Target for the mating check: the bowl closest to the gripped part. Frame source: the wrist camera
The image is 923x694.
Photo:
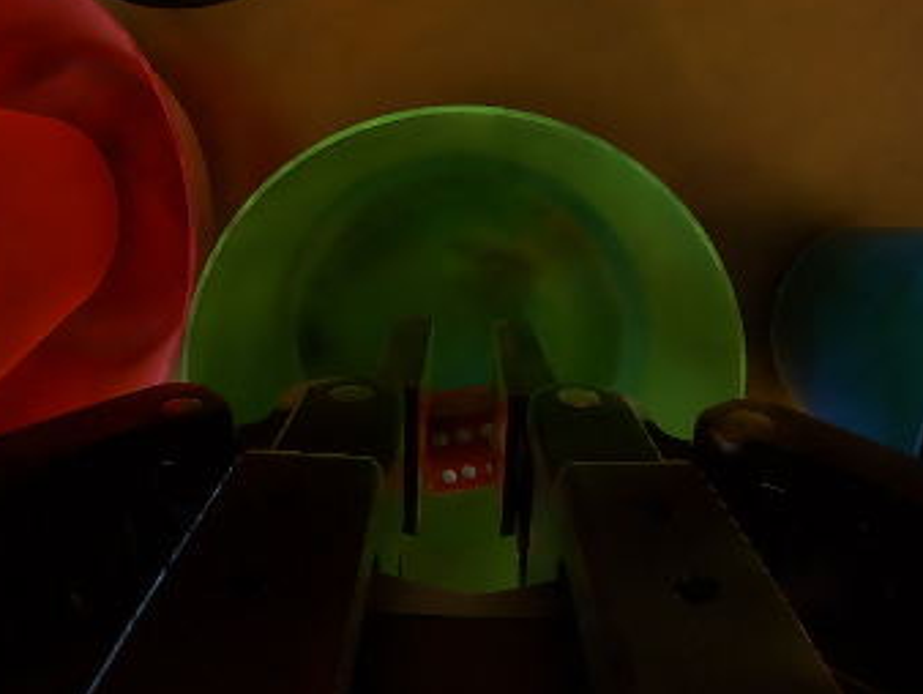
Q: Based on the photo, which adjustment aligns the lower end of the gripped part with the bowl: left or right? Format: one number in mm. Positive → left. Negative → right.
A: 0

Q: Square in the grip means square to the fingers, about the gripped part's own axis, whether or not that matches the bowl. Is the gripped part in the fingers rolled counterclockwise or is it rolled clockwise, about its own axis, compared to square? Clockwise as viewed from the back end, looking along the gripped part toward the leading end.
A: counterclockwise

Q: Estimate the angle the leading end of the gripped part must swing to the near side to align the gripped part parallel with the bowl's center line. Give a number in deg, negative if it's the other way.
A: 0

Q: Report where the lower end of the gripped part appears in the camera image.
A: [465, 421]

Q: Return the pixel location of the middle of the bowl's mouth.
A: [463, 413]

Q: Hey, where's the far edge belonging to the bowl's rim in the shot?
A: [463, 632]

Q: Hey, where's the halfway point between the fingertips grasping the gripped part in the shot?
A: [462, 374]

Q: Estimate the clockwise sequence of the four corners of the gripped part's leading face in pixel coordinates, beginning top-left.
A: [419, 393], [498, 380], [510, 447], [434, 460]

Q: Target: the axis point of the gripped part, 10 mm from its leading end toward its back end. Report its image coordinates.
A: [465, 444]

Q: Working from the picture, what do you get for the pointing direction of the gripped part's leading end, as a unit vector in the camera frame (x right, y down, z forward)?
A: [0.04, -0.25, 0.97]

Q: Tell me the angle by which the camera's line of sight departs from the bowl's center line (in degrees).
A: 24

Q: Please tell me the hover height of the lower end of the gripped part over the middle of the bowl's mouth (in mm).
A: 7

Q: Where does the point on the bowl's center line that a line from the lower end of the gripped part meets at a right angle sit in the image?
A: [463, 428]

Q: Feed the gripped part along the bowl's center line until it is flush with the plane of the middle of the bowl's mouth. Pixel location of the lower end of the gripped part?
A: [465, 407]
